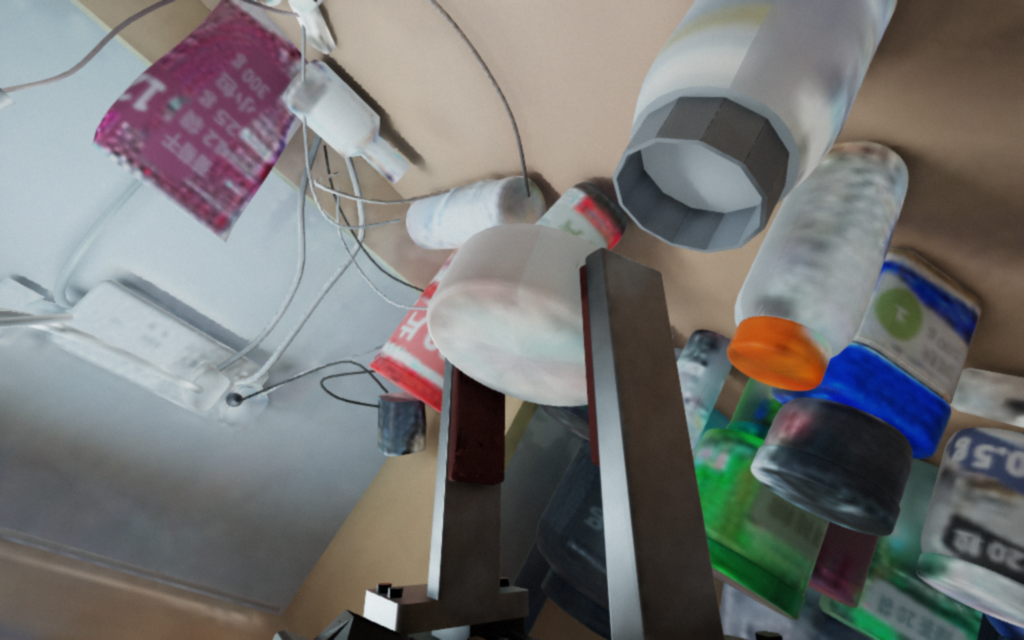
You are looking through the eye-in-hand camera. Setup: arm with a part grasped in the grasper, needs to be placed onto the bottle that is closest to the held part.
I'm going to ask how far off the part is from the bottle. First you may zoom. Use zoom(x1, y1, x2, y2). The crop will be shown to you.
zoom(330, 0, 890, 560)
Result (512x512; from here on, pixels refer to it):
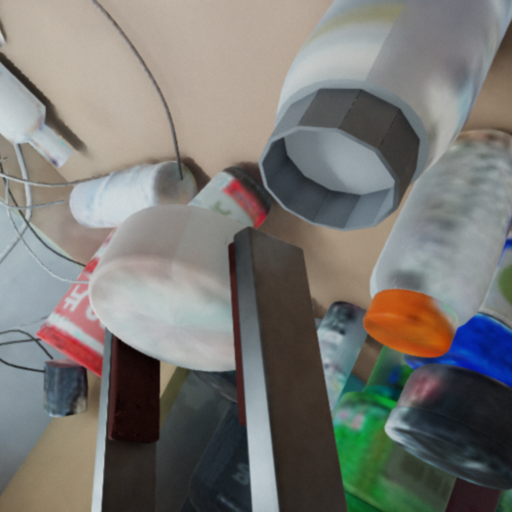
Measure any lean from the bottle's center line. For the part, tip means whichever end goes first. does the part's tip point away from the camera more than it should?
yes
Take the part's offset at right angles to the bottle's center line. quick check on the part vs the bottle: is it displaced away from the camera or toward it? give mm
away from the camera, 2 mm
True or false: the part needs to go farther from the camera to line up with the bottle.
False
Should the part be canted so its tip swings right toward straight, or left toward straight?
Right
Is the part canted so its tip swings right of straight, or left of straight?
Left
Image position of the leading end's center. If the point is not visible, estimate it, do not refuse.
[194, 270]
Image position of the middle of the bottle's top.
[323, 184]
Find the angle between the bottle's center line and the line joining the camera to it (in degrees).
50.8
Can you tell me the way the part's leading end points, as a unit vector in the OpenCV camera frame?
[0.30, -0.77, 0.56]
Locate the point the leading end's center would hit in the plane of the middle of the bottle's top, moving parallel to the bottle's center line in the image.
[265, 157]
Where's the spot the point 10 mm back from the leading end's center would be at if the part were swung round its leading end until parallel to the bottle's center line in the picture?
[176, 297]
